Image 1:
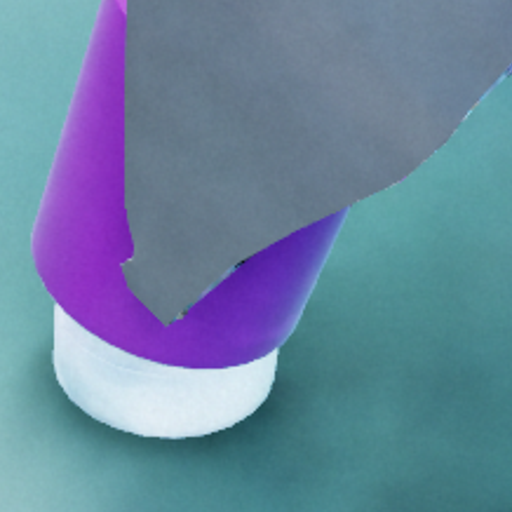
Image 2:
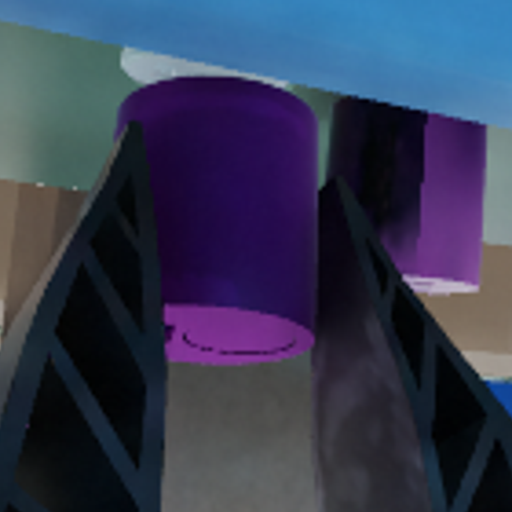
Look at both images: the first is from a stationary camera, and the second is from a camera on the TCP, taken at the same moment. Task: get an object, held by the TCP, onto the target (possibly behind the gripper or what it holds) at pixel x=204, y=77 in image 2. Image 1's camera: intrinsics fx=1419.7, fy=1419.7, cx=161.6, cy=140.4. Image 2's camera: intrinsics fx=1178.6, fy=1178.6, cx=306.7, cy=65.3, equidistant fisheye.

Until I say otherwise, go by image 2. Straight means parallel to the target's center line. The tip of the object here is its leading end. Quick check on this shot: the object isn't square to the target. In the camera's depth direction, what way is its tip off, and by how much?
Away from the camera, 13°
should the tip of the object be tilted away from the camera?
no
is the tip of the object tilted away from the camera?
yes
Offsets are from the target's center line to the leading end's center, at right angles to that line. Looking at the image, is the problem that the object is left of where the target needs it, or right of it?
It's right of it.
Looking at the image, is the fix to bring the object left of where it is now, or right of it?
The fix is to bring it left.
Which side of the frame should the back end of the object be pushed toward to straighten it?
Left
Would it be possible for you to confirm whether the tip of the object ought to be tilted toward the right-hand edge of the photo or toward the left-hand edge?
It ought to be tilted toward the right-hand edge.
